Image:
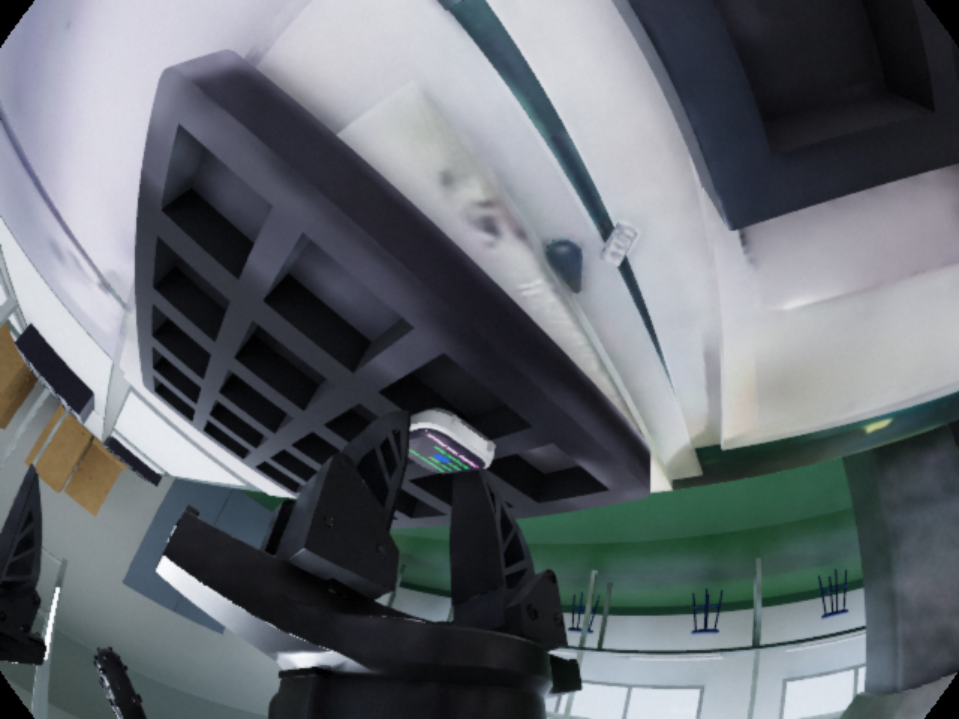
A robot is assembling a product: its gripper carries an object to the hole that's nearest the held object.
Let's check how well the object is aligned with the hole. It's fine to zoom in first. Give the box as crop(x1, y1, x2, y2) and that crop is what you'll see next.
crop(280, 270, 560, 550)
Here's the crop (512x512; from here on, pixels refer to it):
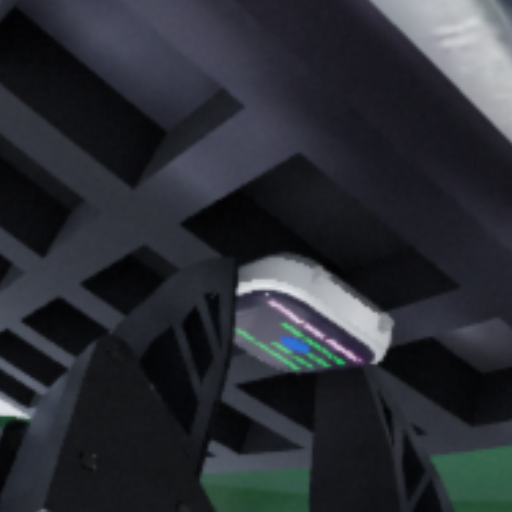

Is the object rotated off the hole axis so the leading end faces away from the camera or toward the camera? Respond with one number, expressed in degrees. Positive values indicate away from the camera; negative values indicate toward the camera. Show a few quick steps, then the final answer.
Leading end at [298, 296]
10 mm back along its center line: [283, 331]
If it were straight, that would be at [286, 330]
The difference has a component of 1.6 px away from the camera
At about 1.86 px/mm, that's 1.6 / 1.86 = 0.9 mm
Its tail end leans asin(0.9 / 10) = 5° that way, so its leading end points toward the camera
Answer: -5
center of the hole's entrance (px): [314, 255]
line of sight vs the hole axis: 57°
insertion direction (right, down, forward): [0.25, -0.72, 0.65]
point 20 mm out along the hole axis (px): [291, 320]
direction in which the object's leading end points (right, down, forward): [0.31, -0.75, 0.58]
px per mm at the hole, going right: 3.9
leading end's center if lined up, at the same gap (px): [297, 302]
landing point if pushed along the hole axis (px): [315, 248]
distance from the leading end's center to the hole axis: 3.5 mm
